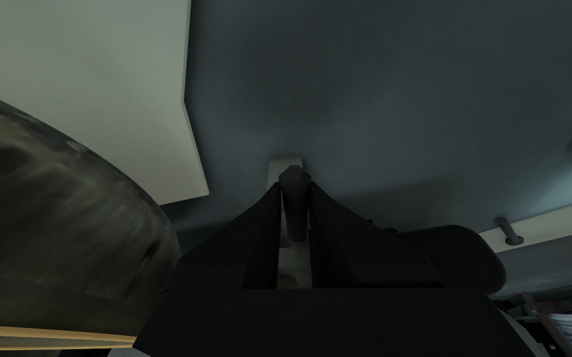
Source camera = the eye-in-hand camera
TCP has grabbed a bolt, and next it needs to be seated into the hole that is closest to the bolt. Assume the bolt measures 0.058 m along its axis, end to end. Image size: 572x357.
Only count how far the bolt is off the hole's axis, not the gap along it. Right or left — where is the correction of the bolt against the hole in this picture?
Left
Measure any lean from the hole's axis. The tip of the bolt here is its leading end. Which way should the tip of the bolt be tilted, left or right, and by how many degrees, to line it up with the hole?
Right, 2 degrees
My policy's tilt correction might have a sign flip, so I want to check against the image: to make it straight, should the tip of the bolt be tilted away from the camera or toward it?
The tip should be tilted away from the camera.
